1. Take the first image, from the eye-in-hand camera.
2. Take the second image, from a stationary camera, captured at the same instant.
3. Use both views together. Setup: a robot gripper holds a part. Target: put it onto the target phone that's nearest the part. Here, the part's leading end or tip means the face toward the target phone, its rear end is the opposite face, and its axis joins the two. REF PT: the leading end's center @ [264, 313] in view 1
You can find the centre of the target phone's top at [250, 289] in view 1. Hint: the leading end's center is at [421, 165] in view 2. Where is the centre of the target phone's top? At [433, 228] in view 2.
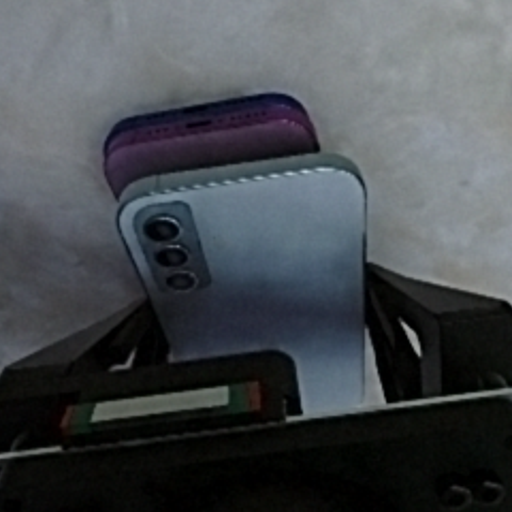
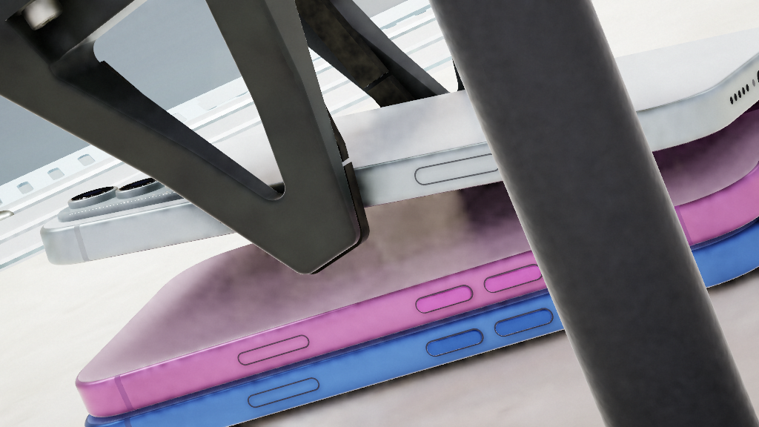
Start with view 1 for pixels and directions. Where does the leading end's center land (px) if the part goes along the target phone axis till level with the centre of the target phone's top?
[265, 288]

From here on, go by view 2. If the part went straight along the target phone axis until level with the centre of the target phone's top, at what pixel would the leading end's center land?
[443, 217]

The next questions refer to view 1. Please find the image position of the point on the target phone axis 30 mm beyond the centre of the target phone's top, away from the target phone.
[245, 357]

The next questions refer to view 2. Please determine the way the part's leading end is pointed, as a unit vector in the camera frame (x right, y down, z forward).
[0.27, 0.95, 0.17]

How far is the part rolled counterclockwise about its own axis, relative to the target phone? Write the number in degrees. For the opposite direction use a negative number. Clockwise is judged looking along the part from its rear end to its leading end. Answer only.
-6

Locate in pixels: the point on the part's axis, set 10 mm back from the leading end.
[407, 117]

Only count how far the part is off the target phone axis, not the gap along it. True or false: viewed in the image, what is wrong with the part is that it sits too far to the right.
True

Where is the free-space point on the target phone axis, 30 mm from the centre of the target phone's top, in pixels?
[375, 91]

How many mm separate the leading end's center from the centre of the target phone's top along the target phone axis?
11.7 mm

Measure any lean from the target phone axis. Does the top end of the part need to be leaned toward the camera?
Yes

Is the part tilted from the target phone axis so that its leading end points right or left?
left

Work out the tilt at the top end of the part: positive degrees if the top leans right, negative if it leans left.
+7°

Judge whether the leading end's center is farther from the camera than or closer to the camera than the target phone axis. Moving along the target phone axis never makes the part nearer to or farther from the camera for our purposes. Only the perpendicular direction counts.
farther

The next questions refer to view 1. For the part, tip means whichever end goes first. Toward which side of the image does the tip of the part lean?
Left
